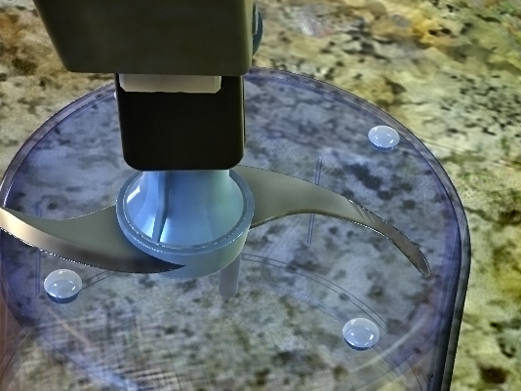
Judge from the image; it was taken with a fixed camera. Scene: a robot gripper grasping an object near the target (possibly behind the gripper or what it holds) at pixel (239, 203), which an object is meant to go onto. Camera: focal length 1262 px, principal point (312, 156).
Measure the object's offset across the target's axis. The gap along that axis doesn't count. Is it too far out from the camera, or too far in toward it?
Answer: Too far in toward the camera, 30.5 mm.

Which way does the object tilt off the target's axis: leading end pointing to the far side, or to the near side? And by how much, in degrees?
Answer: 1.2° to the far side

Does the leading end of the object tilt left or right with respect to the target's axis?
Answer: Right

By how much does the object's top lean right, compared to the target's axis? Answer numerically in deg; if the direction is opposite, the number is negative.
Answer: -1.6
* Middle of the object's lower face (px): (184, 234)
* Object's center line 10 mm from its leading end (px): (185, 201)
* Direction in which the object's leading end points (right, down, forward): [-0.08, 0.72, 0.68]
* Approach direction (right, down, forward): [-0.11, 0.74, 0.67]
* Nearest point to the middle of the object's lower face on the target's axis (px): (245, 144)
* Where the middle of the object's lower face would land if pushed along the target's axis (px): (180, 293)
